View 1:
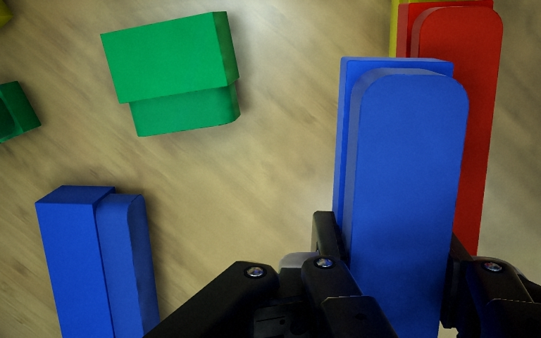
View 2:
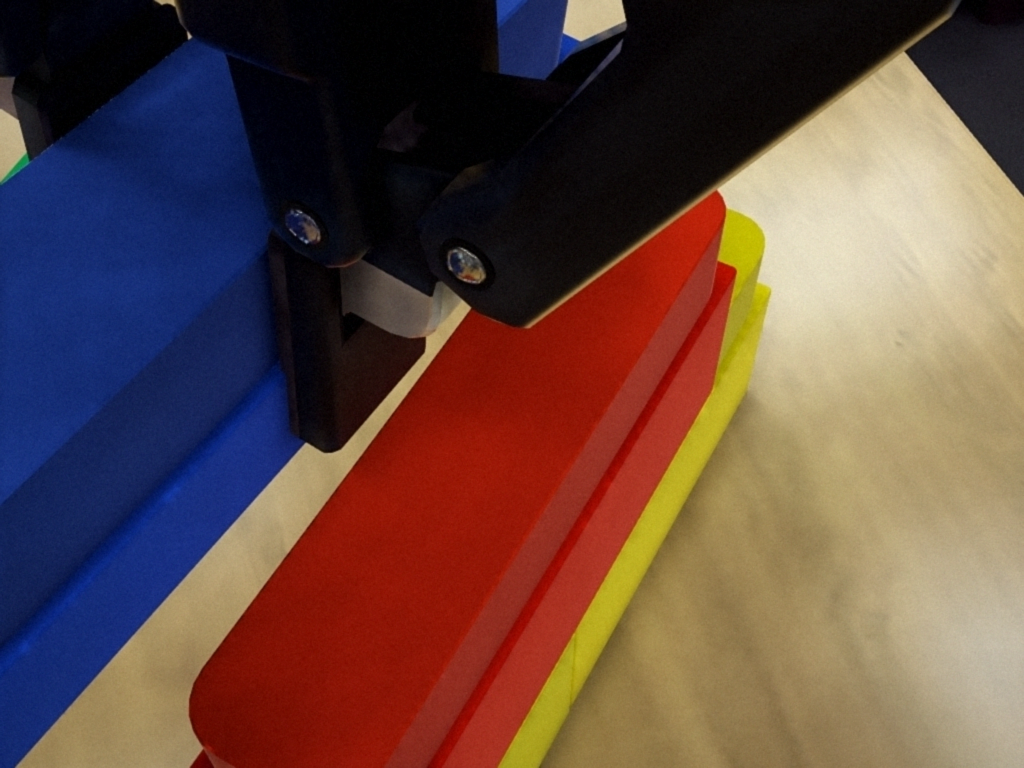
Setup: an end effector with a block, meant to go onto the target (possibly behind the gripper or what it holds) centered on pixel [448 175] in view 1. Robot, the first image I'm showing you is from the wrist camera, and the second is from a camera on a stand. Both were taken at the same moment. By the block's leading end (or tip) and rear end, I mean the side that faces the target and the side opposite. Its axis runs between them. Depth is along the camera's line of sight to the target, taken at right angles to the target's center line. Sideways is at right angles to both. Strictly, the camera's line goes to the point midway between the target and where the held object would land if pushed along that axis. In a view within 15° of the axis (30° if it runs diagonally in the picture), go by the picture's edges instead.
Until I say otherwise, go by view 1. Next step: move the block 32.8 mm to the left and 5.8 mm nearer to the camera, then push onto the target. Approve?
No. That move goes the wrong way. Swing the block's rear end 6° to the left, pivoting on its leading end. Twist it 3° anticlockwise, as seen from its rear end. Move the block 32.8 mm to the right and 5.8 mm nearer to the camera. Then push it straight on.
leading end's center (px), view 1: (373, 233)
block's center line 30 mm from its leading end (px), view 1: (389, 274)
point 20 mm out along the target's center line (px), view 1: (460, 195)
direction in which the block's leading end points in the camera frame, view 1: [0.04, -0.29, 0.96]
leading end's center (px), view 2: (250, 347)
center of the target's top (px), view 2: (494, 417)
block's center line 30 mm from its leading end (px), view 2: (232, 195)
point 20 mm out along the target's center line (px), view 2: (491, 333)
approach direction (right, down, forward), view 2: [0.01, 0.59, 0.81]
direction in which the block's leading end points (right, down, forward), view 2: [-0.10, 0.58, 0.81]
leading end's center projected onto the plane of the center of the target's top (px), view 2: (271, 422)
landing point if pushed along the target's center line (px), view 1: (370, 213)

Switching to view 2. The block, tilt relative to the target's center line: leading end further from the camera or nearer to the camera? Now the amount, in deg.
further, 2°

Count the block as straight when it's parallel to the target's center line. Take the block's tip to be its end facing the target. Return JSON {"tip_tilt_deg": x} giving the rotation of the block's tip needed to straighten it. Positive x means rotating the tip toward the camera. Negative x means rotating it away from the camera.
{"tip_tilt_deg": 2}
